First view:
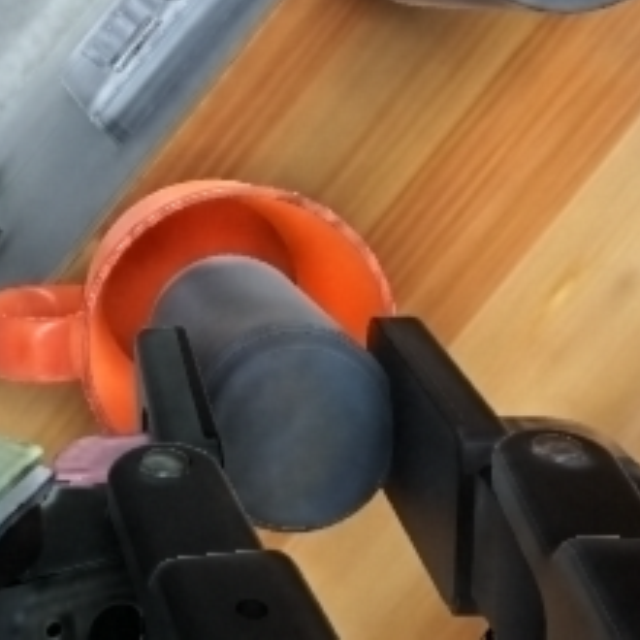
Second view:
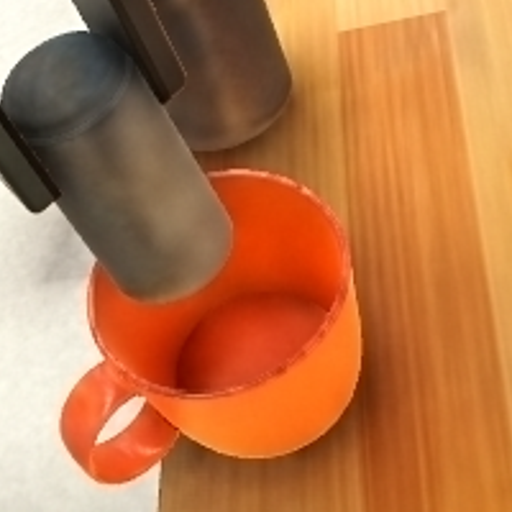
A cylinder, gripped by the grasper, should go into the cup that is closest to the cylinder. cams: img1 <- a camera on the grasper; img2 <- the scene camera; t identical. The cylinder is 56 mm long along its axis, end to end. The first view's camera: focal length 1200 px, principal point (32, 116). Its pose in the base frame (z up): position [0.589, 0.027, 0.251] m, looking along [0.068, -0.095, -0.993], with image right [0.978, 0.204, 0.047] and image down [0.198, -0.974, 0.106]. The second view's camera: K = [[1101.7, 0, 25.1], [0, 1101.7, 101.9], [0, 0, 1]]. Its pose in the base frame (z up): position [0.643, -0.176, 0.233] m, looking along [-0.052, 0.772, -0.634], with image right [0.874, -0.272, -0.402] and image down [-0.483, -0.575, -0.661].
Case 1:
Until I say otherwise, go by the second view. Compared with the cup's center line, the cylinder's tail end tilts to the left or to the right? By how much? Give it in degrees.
left, 3°
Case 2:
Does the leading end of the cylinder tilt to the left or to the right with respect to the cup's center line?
right
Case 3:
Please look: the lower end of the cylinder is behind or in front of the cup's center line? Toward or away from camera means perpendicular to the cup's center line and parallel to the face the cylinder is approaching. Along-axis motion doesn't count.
behind
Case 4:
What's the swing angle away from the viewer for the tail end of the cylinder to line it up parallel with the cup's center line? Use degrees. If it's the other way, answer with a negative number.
-2
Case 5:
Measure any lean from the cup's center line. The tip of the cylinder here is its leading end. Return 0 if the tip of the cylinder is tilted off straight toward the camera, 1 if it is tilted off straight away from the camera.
0
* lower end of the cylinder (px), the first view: (228, 335)
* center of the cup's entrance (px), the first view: (239, 344)
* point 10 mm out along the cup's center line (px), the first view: (252, 361)
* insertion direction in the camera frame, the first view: [-0.05, -0.11, 0.99]
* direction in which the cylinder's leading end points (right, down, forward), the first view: [0.00, -0.05, 1.00]
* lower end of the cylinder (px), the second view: (171, 249)
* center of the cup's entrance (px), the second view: (211, 275)
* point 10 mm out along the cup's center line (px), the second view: (197, 248)
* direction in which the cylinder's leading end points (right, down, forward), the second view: [0.46, 0.66, 0.60]
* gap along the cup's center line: 9.3 mm
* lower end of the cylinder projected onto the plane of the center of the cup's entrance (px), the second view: (185, 274)
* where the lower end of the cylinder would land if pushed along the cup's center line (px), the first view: (217, 320)
